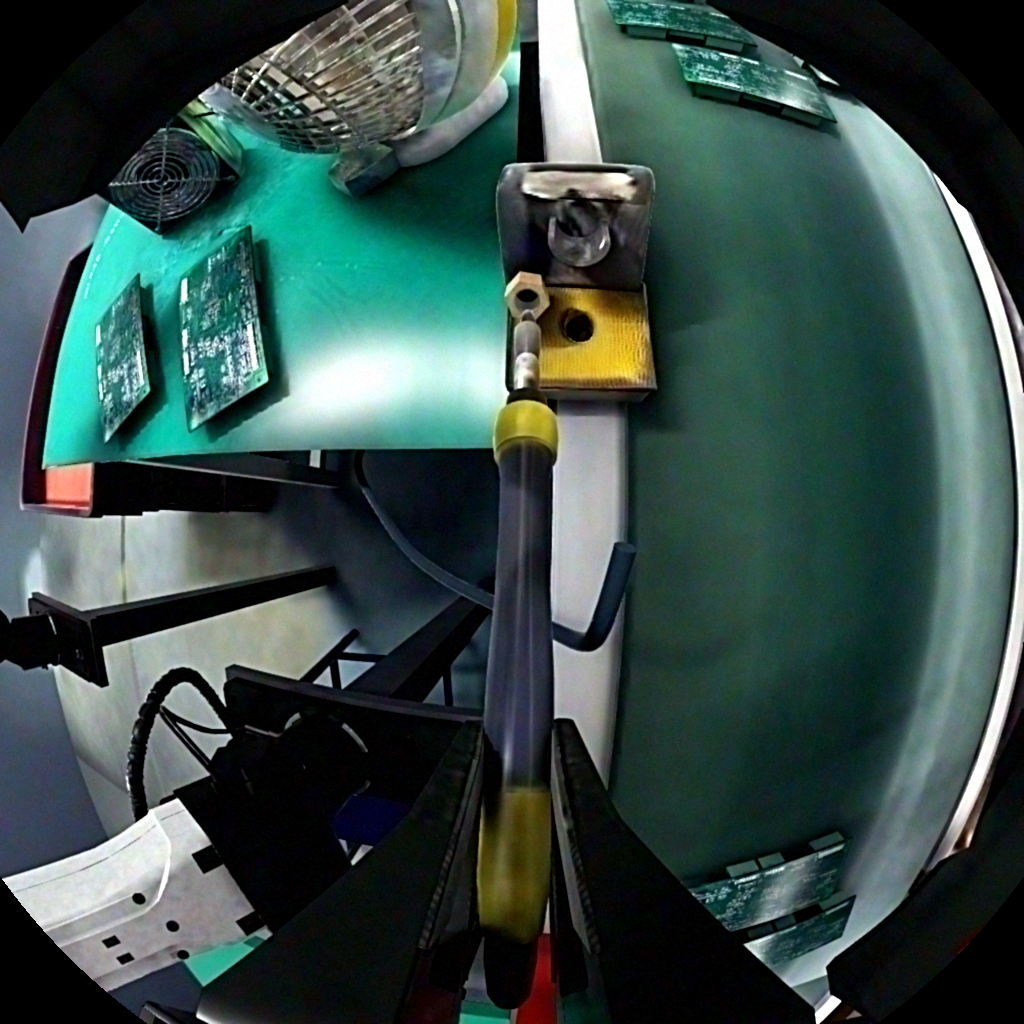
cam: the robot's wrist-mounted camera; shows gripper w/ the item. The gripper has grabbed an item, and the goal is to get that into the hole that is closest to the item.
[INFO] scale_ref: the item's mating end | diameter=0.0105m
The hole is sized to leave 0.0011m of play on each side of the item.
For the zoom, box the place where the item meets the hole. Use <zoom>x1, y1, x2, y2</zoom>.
<zoom>460, 220, 590, 350</zoom>
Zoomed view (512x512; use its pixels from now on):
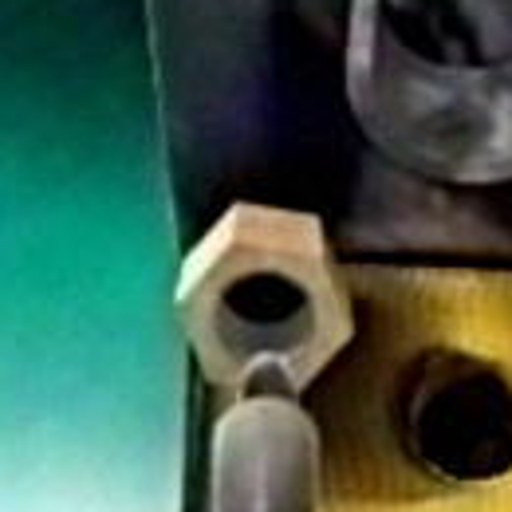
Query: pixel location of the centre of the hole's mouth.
[264, 319]
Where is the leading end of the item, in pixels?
[267, 359]
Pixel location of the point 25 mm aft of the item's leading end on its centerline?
[265, 485]
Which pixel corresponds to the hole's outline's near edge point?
[265, 271]
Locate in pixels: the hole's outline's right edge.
[316, 321]
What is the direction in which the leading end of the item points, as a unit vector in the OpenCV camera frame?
[0.03, -0.84, 0.54]
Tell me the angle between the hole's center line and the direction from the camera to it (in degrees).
15°
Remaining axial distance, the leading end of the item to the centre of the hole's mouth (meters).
0.0265 m
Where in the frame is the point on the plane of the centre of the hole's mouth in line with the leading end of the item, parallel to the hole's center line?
[268, 300]
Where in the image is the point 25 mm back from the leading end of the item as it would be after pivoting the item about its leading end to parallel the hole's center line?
[266, 431]
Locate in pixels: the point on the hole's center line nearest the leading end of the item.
[263, 381]
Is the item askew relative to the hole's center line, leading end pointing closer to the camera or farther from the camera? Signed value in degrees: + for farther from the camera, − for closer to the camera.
-14
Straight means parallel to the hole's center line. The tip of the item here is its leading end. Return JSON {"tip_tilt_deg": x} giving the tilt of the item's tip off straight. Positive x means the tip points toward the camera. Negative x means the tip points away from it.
{"tip_tilt_deg": 14}
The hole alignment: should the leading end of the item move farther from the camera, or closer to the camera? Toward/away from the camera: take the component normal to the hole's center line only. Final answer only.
farther
